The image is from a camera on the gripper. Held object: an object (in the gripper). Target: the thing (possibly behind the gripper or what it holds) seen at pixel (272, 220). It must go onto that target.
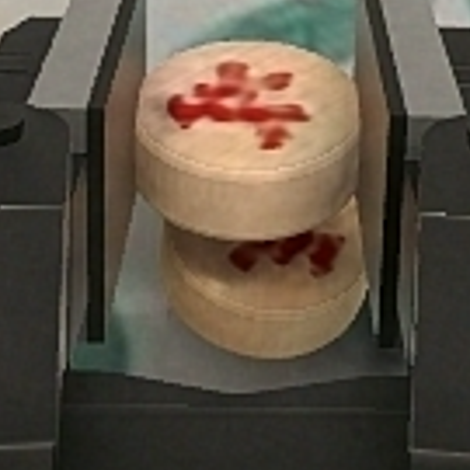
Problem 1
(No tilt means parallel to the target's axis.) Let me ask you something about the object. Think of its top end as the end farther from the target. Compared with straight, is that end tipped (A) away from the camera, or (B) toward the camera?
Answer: A
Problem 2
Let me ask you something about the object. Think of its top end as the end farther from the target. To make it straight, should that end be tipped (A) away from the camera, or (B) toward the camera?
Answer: B
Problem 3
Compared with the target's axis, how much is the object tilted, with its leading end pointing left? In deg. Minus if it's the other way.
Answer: -8
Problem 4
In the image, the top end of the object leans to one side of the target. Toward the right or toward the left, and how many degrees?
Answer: Toward the left, 8°
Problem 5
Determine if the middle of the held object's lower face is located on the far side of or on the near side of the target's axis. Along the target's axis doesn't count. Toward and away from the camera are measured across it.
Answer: near side
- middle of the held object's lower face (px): (247, 171)
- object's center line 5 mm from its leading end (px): (248, 133)
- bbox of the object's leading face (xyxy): [131, 105, 361, 248]
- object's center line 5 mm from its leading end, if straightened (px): (253, 139)
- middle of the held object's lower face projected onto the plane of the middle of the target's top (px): (233, 243)
